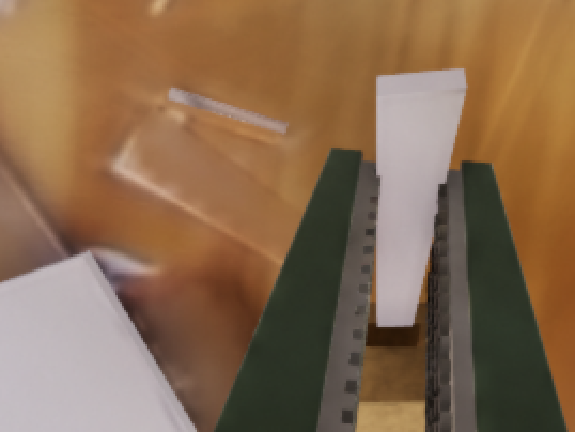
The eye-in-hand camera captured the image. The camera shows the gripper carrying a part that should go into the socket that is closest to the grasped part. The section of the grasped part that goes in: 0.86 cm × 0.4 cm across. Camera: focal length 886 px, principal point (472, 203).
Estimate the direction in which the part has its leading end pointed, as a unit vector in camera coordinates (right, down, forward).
[-0.12, 0.66, 0.74]
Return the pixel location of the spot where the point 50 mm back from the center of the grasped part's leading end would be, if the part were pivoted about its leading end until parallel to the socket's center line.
(422, 73)
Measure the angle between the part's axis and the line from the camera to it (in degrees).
34°
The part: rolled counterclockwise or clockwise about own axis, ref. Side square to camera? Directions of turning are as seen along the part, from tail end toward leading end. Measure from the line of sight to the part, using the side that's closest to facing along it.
counterclockwise
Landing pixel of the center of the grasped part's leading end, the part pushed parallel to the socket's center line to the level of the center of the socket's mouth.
(392, 336)
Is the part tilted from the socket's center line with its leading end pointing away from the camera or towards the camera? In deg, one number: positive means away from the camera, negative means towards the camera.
11
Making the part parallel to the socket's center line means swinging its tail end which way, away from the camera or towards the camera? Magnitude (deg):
away, 11°
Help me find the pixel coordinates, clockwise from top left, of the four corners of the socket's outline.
(363, 323), (420, 323), (423, 347), (364, 347)
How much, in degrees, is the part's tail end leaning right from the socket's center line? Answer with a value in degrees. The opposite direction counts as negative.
0
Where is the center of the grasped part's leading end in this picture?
(394, 318)
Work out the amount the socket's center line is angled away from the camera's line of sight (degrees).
44°
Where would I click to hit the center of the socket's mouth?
(393, 335)
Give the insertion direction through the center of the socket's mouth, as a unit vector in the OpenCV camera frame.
[-0.13, 0.78, 0.61]
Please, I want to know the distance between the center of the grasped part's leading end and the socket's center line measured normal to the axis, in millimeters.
0 mm
